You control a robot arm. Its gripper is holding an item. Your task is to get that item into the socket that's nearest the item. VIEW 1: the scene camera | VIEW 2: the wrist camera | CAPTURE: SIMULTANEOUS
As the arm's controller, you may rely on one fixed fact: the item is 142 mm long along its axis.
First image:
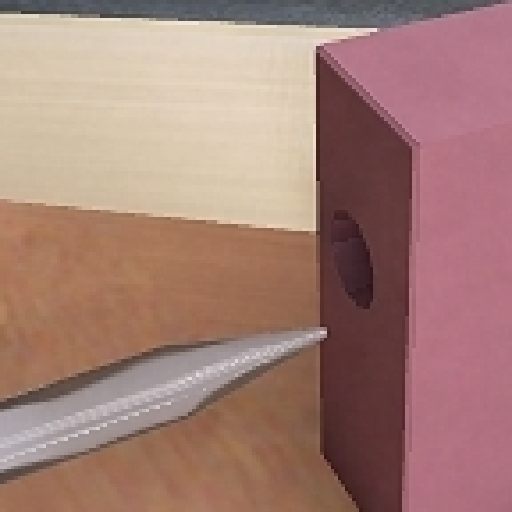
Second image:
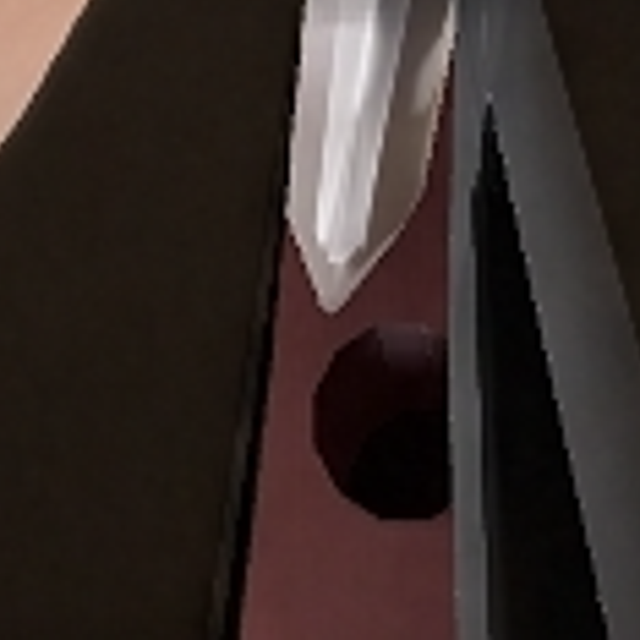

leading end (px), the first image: (325, 331)
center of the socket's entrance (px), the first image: (352, 259)
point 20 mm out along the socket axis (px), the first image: (168, 310)
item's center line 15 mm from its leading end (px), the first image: (186, 379)
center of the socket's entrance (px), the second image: (402, 420)
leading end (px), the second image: (330, 304)
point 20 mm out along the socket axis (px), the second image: (378, 338)
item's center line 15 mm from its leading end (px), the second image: (347, 179)
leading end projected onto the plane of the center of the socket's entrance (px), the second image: (337, 324)
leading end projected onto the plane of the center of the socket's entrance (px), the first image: (367, 319)

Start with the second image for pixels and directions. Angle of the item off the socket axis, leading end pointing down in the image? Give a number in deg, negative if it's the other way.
11

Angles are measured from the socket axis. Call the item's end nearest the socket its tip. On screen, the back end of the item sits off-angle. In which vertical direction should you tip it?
Down

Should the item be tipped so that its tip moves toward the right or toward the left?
Its tip should move toward the right.

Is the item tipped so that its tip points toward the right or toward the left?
Its tip points toward the left.

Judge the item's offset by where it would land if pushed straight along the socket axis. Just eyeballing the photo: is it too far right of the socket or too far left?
It's too far left.

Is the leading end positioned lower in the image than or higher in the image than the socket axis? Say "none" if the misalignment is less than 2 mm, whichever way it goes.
higher

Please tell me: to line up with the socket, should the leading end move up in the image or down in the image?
down

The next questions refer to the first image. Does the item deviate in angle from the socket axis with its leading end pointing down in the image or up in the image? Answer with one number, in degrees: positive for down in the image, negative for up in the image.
-3

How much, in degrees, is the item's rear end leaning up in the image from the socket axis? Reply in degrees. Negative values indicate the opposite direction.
-3
